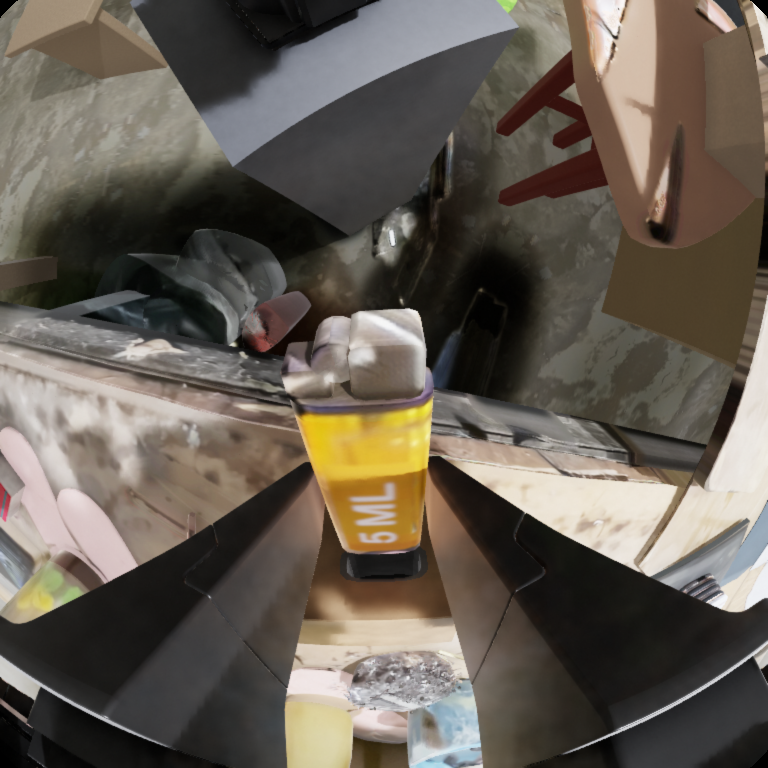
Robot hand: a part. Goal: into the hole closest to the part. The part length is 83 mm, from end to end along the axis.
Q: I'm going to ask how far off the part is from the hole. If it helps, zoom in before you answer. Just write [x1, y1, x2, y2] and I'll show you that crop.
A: [160, 290, 590, 720]
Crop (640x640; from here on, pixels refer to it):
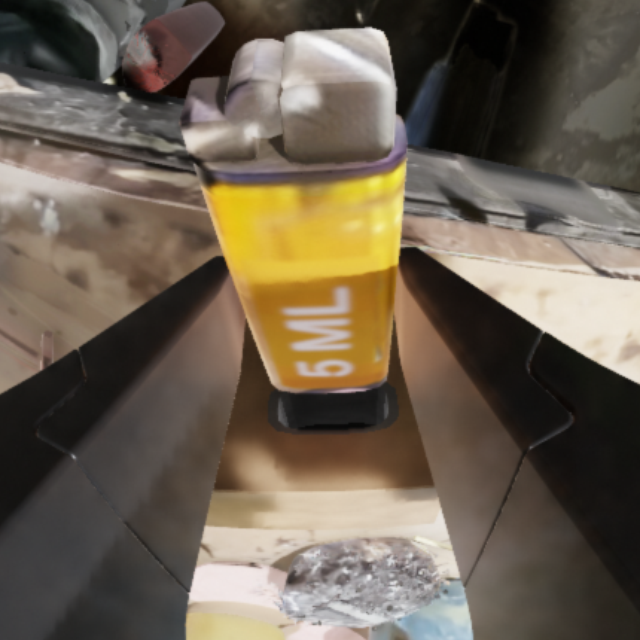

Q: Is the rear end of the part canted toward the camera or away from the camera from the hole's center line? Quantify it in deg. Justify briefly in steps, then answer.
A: If it were straight, the part would be seen about 30° from end-on
It's seen about 23° from end-on
Its rear end leans 30 - 23 = 7° toward the camera, so its leading end points away from the camera
Answer: Toward, 7°

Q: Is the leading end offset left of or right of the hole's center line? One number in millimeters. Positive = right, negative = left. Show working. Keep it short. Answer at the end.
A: Leading end at x=328, y=370, hole at x=332, y=406
Gap along the axis ≈ 18.9 mm
Pushed straight in, it lands at x=333, y=407
Its miss has a component of 0.7 px right
Scale that way ≈ 3.99 px/mm
Offset = 0.7 / 3.99 = 0.2 mm
Answer: 0.2
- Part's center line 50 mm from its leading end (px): x=311, y=241
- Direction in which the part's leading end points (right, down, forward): [0.04, 0.73, 0.68]
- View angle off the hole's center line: 26°
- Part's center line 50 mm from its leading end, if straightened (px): x=310, y=210
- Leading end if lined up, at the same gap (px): x=328, y=370
